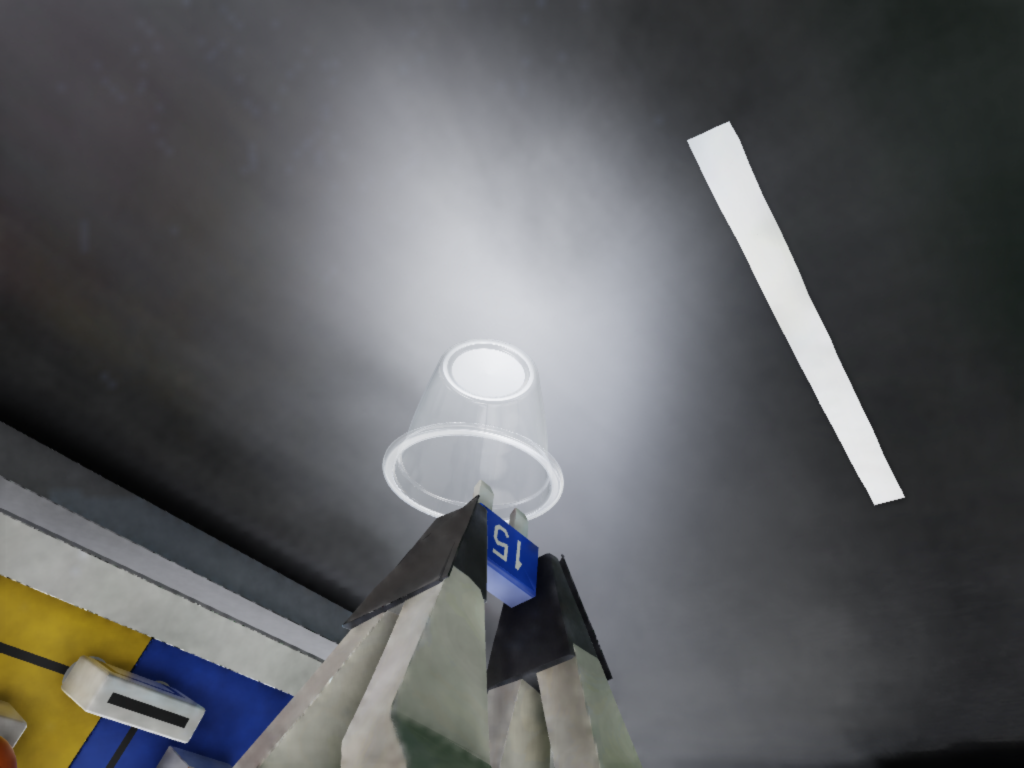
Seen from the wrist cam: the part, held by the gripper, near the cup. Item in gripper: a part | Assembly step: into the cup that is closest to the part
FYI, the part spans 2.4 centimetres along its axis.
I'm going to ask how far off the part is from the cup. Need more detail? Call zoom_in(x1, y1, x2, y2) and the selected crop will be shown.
zoom_in(340, 350, 680, 690)
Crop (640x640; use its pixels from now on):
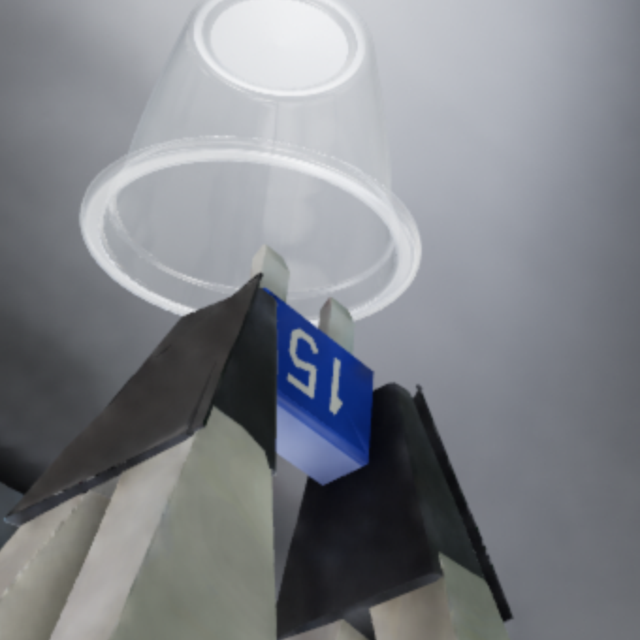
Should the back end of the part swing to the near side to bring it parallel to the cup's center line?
no
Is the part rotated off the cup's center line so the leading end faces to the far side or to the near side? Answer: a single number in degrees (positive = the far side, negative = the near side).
12
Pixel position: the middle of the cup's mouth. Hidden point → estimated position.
[249, 249]
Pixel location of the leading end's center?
[306, 277]
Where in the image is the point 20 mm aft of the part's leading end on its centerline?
[291, 408]
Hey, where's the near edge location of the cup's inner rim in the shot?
[257, 164]
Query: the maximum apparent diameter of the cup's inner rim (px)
294 px
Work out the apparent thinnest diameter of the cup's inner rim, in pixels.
155 px
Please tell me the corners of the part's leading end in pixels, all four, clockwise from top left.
[258, 244], [266, 239], [353, 309], [345, 314]
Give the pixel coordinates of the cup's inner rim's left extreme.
[102, 231]
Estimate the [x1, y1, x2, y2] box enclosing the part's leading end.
[258, 239, 353, 314]
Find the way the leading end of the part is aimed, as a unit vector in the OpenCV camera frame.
[0.08, -0.62, 0.78]
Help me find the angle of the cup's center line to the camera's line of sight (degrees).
58°
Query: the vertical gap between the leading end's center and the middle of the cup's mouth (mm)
3.2 mm
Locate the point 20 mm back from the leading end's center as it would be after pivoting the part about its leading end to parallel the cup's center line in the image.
[290, 427]
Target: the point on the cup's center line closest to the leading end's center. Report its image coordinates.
[245, 271]
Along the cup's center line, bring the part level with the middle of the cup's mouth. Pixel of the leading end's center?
[309, 255]
